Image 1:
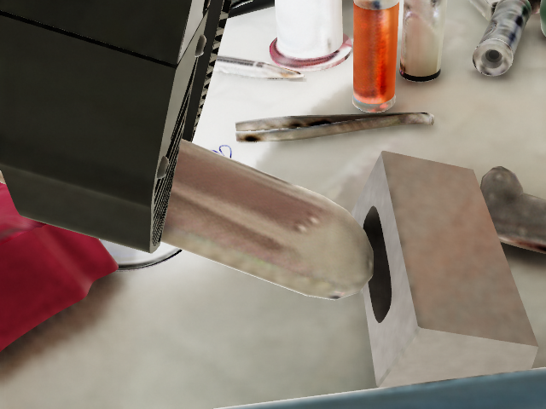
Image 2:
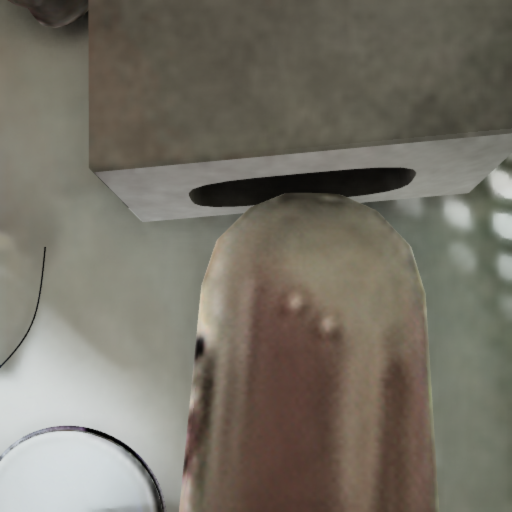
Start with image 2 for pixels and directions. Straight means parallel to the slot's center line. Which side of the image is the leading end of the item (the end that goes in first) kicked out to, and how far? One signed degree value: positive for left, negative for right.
-6°
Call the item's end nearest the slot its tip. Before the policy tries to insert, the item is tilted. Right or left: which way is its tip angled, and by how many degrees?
Right, 6 degrees
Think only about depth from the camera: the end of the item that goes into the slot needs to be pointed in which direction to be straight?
Toward the camera
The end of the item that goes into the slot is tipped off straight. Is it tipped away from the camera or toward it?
away
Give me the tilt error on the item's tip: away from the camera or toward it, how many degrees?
Away from the camera, 9°
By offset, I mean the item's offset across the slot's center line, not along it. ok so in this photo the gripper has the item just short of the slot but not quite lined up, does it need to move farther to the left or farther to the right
farther to the left
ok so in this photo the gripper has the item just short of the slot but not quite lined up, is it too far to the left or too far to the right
too far to the right
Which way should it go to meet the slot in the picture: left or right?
Left
